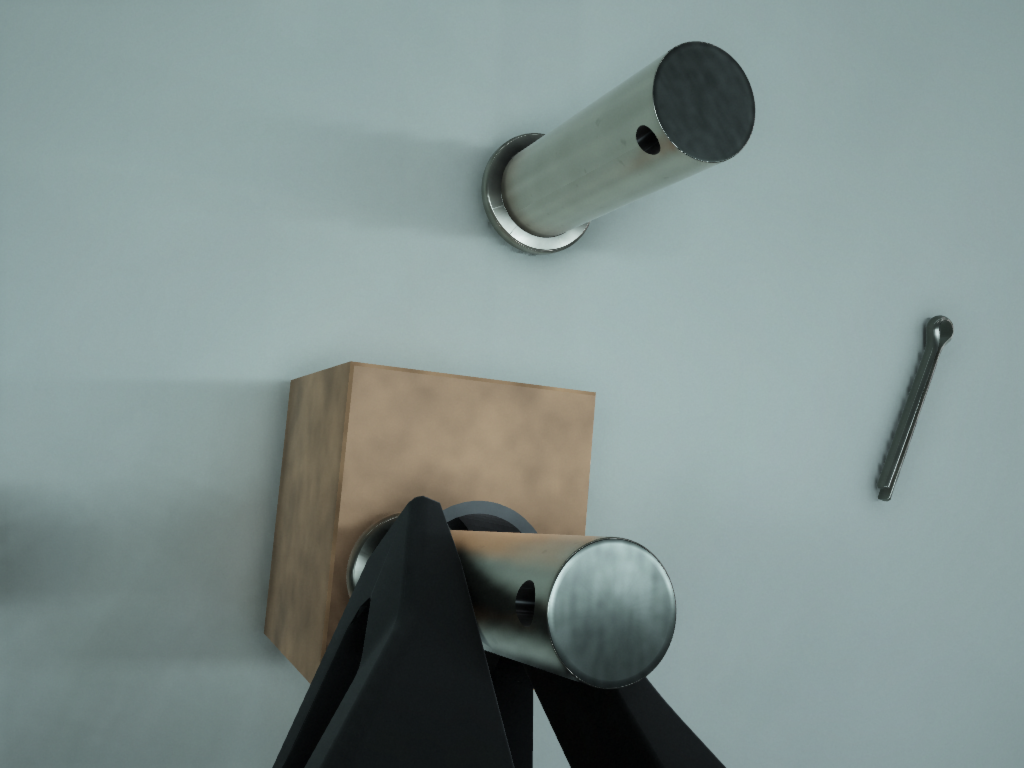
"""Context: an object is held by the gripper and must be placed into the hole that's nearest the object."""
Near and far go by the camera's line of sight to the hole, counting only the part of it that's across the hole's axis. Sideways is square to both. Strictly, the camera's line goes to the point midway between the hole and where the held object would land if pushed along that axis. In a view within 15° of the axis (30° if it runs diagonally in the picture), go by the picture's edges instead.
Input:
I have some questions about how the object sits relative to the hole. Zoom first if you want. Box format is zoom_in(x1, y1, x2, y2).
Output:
zoom_in(190, 288, 670, 768)
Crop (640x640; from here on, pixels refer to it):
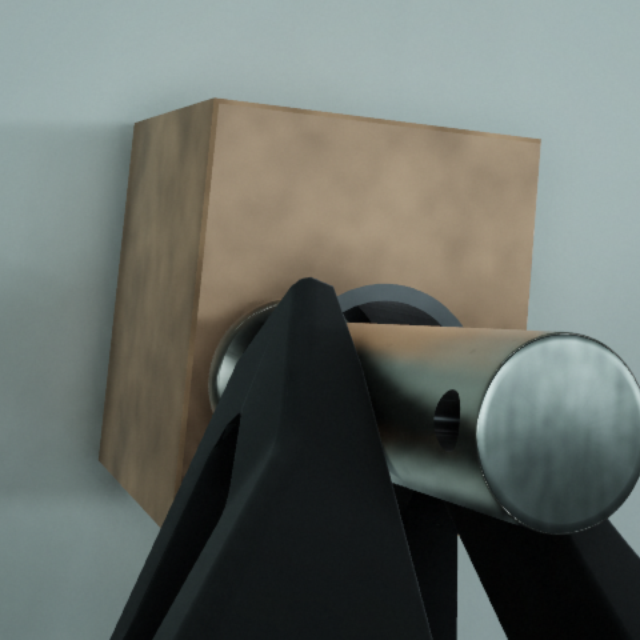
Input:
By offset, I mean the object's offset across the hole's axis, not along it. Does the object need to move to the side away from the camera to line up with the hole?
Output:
Yes
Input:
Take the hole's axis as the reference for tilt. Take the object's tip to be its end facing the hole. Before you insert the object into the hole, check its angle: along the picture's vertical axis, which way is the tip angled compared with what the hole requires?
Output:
Down
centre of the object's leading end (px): [287, 381]
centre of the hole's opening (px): [382, 393]
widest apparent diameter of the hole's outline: 189 px
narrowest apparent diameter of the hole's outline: 170 px
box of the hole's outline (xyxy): [293, 300, 465, 488]
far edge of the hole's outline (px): [459, 424]
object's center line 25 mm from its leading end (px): [367, 395]
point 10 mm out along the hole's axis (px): [415, 406]
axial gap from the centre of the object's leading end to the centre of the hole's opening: 2 mm
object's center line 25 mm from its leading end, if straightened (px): [366, 413]
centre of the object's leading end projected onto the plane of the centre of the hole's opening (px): [283, 379]
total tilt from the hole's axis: 4°
